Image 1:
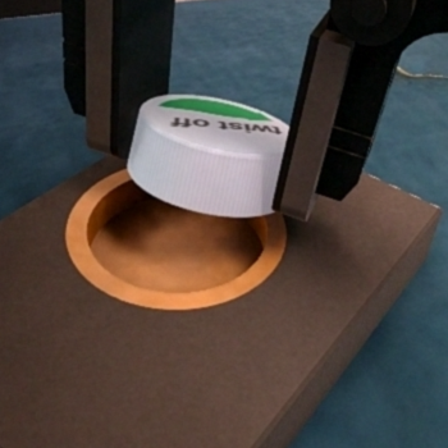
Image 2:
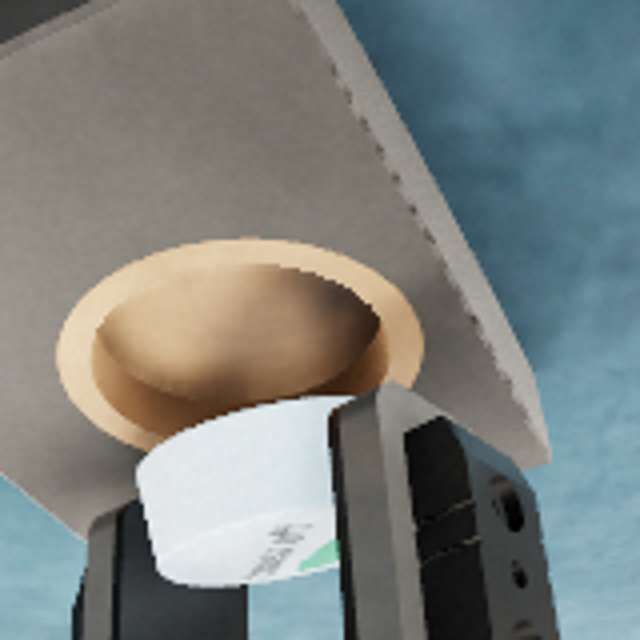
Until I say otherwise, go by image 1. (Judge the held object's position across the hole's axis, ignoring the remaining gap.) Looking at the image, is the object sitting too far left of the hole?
No

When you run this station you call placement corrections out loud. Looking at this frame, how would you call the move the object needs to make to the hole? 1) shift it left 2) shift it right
1

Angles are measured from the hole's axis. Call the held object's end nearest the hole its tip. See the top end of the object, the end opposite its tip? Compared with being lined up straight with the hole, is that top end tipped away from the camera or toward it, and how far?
Away from the camera, 15 degrees.

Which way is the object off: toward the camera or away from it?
Away from the camera, 7 mm.

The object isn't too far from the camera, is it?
Yes, it is.

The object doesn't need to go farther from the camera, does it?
No, it doesn't.

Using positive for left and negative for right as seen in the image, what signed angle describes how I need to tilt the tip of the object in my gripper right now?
-9°

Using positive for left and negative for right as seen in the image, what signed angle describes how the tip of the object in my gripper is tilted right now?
9°

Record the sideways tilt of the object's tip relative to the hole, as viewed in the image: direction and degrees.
Left, 9°
